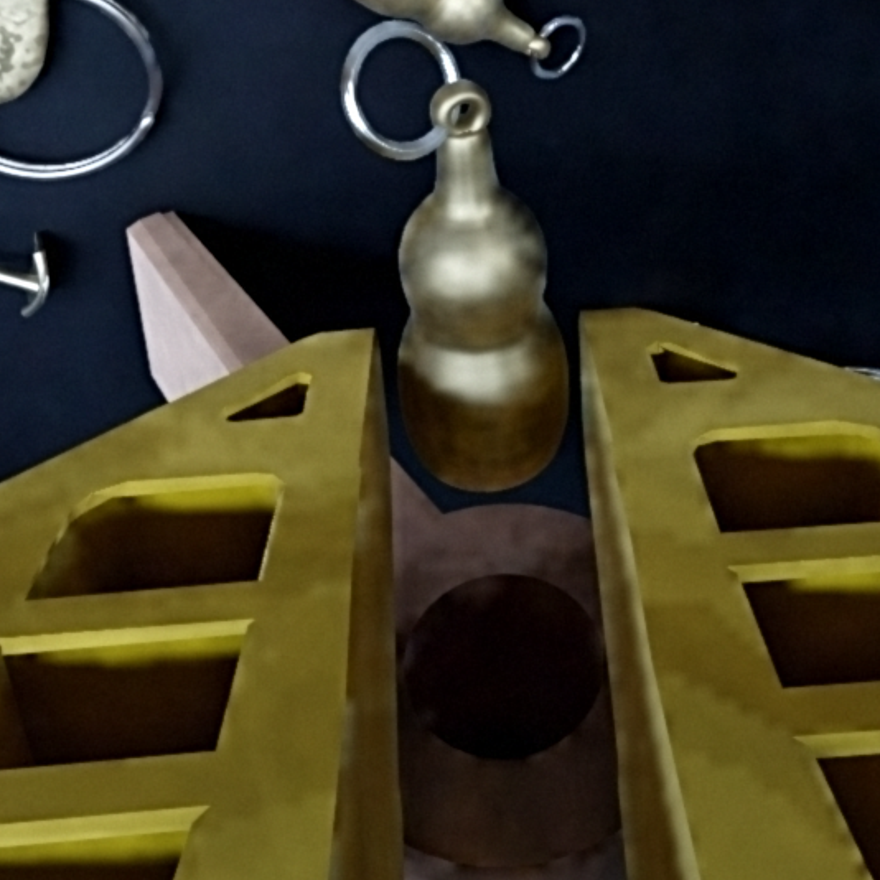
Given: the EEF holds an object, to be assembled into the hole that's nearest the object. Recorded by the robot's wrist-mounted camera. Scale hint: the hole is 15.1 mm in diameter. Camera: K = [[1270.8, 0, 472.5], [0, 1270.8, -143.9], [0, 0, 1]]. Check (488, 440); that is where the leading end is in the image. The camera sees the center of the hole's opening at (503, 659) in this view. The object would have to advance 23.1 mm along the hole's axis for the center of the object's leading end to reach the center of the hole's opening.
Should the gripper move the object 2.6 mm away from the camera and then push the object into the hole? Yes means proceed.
Yes. It's already straight, so go ahead.
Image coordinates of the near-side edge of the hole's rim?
(510, 758)
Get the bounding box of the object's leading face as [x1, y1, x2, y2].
[411, 386, 565, 501]
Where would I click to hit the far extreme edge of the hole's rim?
(497, 574)
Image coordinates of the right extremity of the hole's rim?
(603, 650)
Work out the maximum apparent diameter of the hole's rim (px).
200 px
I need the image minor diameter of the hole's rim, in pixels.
183 px
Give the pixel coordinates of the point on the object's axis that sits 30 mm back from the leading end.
(454, 41)
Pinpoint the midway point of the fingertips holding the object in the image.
(481, 363)
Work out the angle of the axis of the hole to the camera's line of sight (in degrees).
39°
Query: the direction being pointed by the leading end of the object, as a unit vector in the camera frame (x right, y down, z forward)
[0.07, 0.95, 0.30]
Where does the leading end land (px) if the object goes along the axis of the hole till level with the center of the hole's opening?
(506, 691)
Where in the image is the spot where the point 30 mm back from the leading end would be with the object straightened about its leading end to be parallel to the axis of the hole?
(459, 45)
